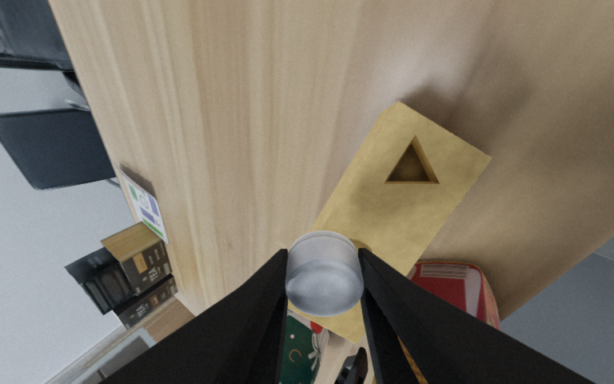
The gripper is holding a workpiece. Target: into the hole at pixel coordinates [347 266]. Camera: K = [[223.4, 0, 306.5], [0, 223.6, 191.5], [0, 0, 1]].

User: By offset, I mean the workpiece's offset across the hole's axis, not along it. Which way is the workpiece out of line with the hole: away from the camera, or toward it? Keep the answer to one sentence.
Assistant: It is out of line toward the camera.

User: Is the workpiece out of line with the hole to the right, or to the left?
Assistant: left

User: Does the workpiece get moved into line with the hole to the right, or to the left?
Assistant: right

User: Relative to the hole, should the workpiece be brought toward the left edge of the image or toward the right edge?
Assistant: It should be brought toward the right edge.

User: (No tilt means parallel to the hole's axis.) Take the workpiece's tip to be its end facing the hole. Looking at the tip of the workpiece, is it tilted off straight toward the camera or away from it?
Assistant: Toward

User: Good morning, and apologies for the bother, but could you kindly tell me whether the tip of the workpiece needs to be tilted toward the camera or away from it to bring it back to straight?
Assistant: Away

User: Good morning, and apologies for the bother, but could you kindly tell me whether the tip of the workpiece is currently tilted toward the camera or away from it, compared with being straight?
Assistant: Toward
